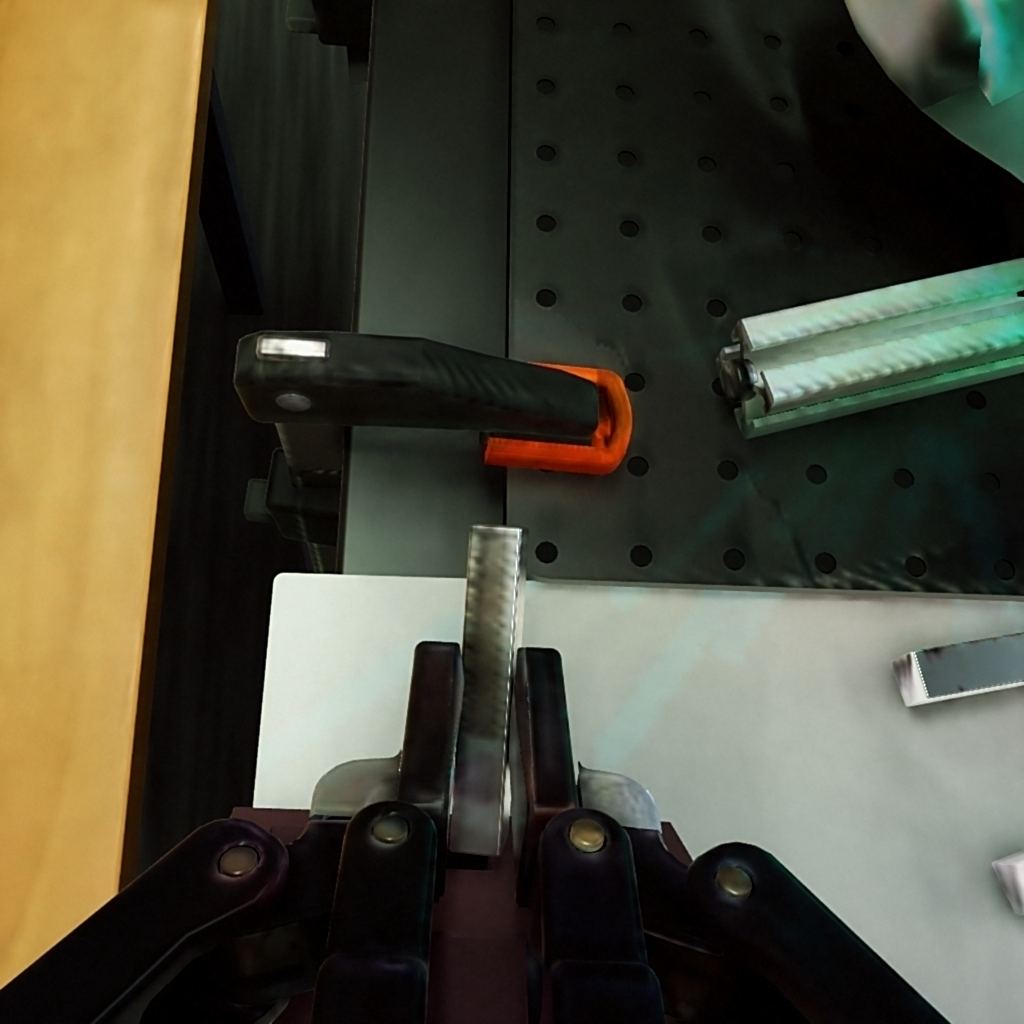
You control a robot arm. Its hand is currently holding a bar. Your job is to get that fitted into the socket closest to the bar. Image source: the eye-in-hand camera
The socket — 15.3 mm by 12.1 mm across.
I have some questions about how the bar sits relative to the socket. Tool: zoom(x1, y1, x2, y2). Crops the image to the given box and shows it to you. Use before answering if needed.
zoom(240, 580, 680, 1020)
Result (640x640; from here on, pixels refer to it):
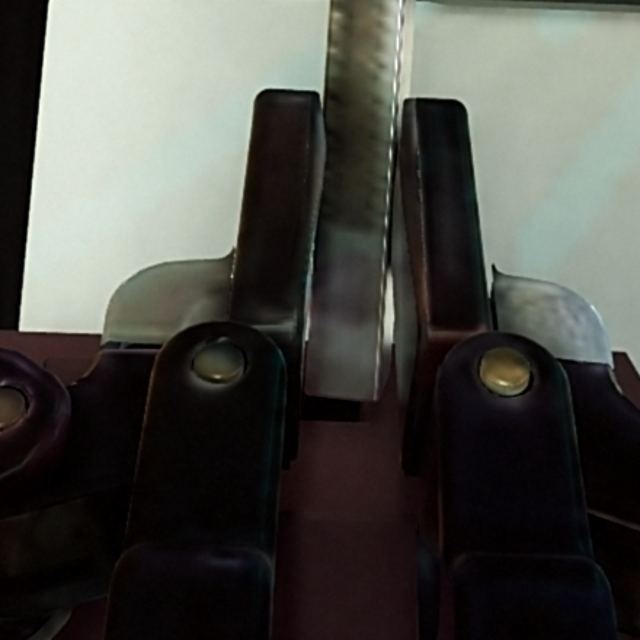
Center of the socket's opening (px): [318, 392]
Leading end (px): [347, 386]
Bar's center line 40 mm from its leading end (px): [369, 61]
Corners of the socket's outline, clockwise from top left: [270, 365], [362, 368], [371, 422], [271, 419]
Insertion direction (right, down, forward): [-0.08, 0.99, 0.11]
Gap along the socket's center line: 3 mm
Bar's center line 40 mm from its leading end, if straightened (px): [372, 66]
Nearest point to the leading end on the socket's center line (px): [320, 367]
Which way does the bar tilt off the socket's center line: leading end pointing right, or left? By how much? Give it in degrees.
0°
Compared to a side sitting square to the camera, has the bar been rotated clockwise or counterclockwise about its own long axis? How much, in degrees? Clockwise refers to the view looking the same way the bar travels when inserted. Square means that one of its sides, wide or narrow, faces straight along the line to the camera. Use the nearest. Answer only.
Clockwise, 7°
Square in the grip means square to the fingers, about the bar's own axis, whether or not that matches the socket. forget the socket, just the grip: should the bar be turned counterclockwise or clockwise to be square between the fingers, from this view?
counterclockwise
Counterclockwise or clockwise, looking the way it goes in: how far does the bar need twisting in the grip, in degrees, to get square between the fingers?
counterclockwise, 10 degrees
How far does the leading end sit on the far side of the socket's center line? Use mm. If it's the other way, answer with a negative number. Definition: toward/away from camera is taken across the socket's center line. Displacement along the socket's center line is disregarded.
-5
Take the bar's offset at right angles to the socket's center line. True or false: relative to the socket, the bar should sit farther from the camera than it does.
True
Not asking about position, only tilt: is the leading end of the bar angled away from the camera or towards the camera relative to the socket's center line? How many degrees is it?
Towards, 5°
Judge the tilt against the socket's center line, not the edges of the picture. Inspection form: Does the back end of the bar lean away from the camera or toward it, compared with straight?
The back end leans 5° away from the camera.
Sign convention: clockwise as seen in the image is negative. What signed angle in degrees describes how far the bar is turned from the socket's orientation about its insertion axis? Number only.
-13
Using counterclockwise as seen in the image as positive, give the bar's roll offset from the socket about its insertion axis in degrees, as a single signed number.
-13
